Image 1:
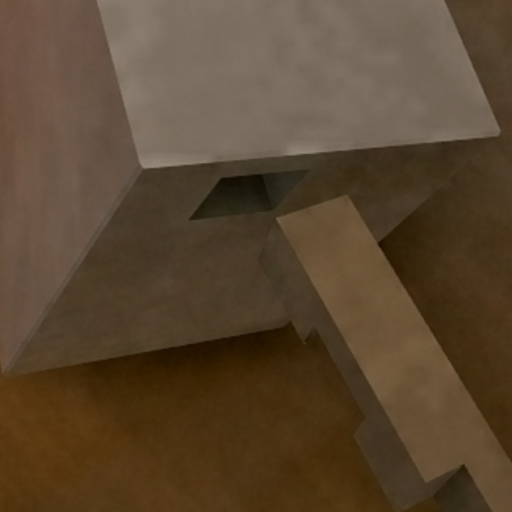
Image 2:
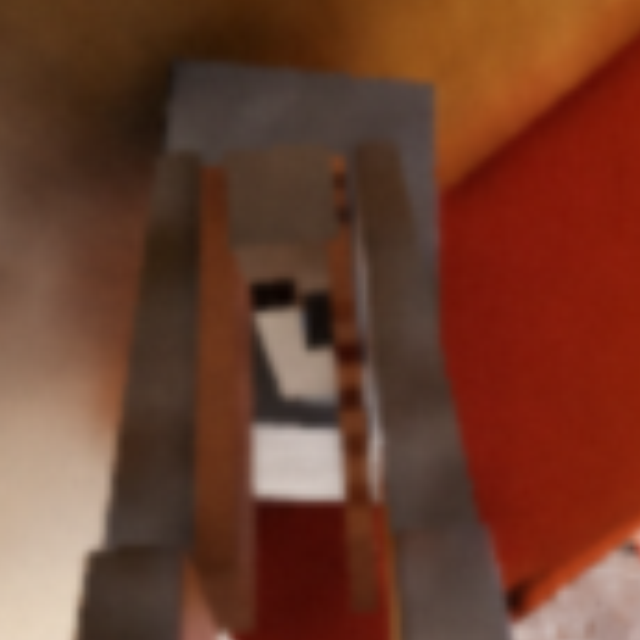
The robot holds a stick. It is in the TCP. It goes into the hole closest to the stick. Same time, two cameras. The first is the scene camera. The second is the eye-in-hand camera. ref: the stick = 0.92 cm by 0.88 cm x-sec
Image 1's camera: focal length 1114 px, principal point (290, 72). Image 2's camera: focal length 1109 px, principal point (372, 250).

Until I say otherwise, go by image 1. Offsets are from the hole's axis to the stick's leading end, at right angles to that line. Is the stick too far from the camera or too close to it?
Too far from the camera, by 1.1 mm.
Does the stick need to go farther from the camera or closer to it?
Closer to the camera, by 1.1 mm.
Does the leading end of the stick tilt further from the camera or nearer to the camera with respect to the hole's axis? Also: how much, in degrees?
4° further
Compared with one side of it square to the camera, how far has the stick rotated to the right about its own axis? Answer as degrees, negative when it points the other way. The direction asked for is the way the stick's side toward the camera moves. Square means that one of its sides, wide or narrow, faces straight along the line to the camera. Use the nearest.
29
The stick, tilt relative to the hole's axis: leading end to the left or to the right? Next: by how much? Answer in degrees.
11° left
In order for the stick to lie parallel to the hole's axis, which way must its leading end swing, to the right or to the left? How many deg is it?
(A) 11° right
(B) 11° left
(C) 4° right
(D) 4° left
A
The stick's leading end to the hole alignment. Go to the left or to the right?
Left
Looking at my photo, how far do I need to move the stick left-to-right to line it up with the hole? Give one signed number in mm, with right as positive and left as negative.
-4.6 mm
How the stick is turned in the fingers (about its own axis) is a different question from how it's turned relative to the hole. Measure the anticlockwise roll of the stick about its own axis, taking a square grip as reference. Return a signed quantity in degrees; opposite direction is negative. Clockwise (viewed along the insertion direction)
1
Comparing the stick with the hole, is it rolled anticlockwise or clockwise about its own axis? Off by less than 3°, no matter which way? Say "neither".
Anticlockwise
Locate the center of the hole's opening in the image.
(248, 195)
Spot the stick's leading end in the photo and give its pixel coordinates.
(302, 227)
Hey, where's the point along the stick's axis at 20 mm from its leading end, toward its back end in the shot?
(392, 384)
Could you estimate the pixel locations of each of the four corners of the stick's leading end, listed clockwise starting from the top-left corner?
(275, 218), (347, 194), (326, 235), (257, 259)
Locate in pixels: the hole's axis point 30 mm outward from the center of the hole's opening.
(331, 462)
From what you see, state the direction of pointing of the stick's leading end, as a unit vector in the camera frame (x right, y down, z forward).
[-0.46, -0.74, 0.48]
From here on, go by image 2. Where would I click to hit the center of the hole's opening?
(338, 370)
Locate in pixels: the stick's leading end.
(312, 365)
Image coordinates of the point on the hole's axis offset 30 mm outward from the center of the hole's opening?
(366, 291)
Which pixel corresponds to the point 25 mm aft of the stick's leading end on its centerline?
(305, 326)
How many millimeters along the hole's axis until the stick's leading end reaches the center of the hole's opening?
5.2 mm
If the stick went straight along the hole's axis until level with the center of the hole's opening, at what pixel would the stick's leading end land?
(308, 377)
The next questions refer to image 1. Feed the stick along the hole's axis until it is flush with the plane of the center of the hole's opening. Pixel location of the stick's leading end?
(288, 185)
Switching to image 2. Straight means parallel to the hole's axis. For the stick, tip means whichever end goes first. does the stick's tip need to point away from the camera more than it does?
no
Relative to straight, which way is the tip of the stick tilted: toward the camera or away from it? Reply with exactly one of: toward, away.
away
